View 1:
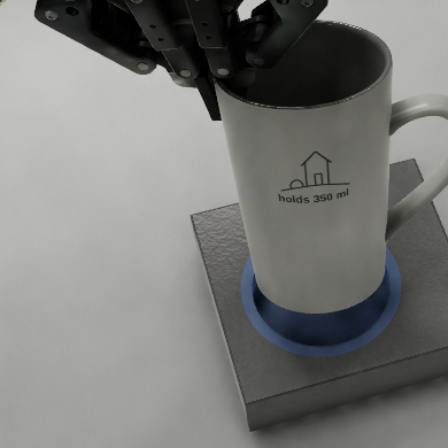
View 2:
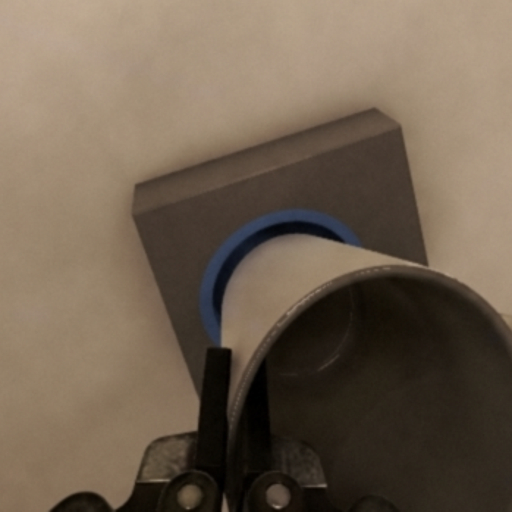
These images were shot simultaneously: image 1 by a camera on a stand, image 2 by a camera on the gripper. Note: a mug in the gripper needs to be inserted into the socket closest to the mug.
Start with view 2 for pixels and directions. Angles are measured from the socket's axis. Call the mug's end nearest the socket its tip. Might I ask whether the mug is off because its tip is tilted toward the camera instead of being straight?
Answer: No
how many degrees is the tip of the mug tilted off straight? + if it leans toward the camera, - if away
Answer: -20°
